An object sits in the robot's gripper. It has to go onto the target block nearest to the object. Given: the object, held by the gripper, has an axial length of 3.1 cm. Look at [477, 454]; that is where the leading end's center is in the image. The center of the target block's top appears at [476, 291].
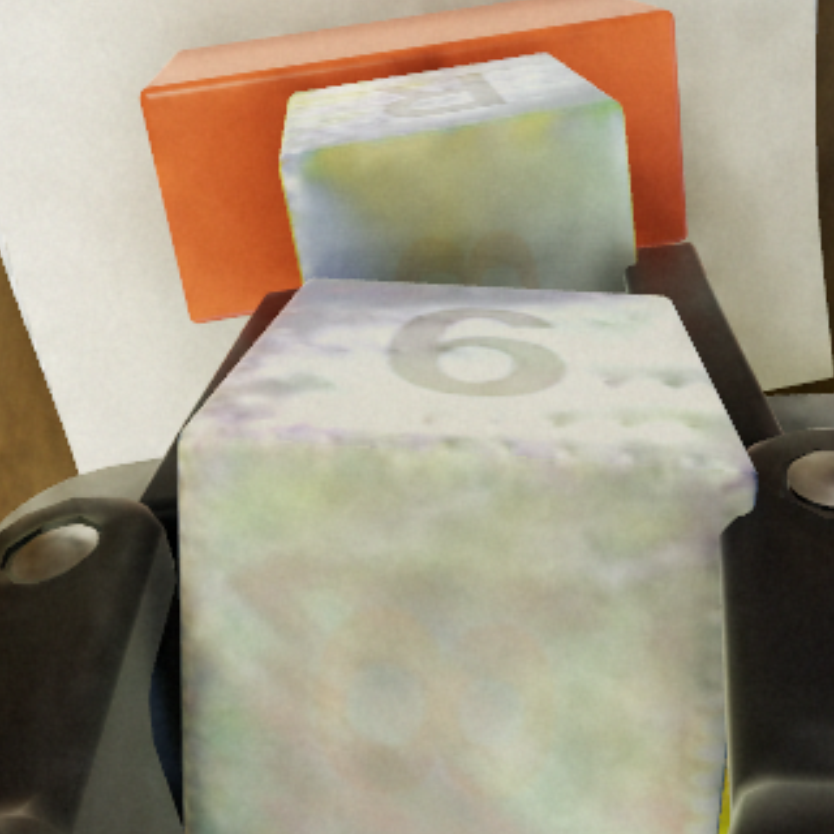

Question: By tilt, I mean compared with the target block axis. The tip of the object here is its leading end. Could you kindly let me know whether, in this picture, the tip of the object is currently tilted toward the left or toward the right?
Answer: The tip is tilted toward the right.
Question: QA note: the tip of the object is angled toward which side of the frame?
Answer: Right
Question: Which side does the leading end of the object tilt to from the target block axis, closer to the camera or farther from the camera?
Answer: farther
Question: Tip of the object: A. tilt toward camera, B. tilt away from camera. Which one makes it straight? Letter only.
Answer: A
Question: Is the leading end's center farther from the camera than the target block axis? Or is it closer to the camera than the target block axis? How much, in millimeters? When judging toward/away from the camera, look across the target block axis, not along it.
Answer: 10.5 mm farther
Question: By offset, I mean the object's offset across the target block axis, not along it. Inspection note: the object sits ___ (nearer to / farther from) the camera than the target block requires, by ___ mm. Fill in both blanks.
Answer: Farther from, 10.5 mm
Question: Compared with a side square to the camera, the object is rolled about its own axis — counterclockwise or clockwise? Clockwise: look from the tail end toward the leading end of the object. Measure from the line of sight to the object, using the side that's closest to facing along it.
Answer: counterclockwise
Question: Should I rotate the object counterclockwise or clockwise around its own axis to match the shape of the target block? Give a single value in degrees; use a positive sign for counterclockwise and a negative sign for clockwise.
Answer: +11
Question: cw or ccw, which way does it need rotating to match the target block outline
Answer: ccw
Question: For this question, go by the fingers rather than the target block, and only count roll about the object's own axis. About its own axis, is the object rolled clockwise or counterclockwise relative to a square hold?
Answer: clockwise
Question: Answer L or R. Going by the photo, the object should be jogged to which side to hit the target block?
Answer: R
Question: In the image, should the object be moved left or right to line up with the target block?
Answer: Right
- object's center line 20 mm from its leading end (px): [461, 596]
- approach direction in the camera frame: [-0.12, -0.28, 0.95]
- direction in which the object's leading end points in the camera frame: [0.09, -0.20, 0.98]
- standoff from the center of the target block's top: 7.6 mm
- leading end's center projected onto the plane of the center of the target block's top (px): [464, 409]
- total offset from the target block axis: 11.5 mm
